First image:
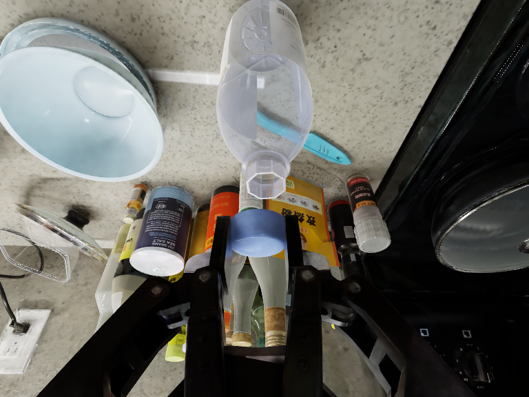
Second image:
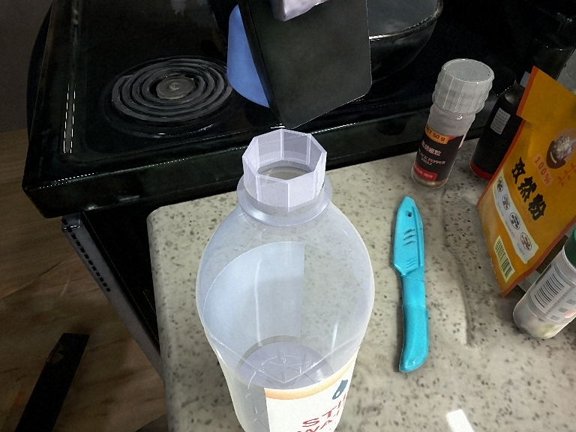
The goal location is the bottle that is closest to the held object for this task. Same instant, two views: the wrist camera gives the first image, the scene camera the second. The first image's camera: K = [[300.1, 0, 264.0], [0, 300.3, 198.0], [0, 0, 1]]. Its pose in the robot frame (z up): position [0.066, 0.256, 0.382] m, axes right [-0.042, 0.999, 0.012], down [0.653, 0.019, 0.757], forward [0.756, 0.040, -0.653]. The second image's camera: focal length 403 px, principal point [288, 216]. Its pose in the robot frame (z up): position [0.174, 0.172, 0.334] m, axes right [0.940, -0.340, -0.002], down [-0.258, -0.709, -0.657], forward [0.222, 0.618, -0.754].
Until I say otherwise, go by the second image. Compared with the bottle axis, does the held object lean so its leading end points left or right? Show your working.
Leading end at [290, 78]
10 mm back along its center line: [295, 39]
If it were straight, that would be at [290, 39]
The difference has a component of 5.1 px right
At about 4.23 px/mm, that's 5.1 / 4.23 = 1.2 mm
Its back end leans asin(1.2 / 10) = 7° that way, so its leading end points left
=> Left

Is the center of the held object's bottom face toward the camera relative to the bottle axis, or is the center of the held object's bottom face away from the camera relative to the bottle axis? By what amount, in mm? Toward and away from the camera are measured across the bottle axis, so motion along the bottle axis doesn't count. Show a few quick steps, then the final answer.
The second image: leading end at [290, 78], bottle at [284, 154]
The first image: leading end at [258, 222], bottle at [266, 186]
Let g be the gap along the axis, d the offset away from the second image's camera, and s the offset to the right in the second image
s ≈ 1.7 mm
In the second image it looks 19.0 mm out along the axis: 0.76 g + 0.65 d - 0.01 s = 19.0
In the first image it looks -5.1 mm across the axis (right is positive): 0.92 d - 0.39 s = -5.1
Solving: g = 29.1 mm, d = -4.8 mm
=> Toward, 4.8 mm

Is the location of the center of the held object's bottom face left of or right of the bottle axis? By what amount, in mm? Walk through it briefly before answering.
Leading end at [290, 78], bottle at [284, 154]
Gap along the axis ≈ 29.0 mm
Pushed straight on, it lands at [290, 164]
Its miss has a component of 5.4 px right
Scale that way ≈ 3.2 px/mm
Offset = 5.4 / 3.2 = 1.7 mm
=> Right, 1.7 mm

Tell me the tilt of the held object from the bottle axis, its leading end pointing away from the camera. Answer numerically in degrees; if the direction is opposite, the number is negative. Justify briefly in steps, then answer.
If it were straight, the held object would be seen about 60° from end-on
It's seen about 63° from end-on
Its back end leans 63 - 60 = 3° away from the camera, so its leading end points toward the camera
=> -3
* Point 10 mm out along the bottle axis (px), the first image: [266, 198]
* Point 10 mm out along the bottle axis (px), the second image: [284, 128]
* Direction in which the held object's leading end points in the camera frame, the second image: [-0.12, 0.69, 0.71]
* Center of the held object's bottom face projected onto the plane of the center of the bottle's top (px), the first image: [258, 186]
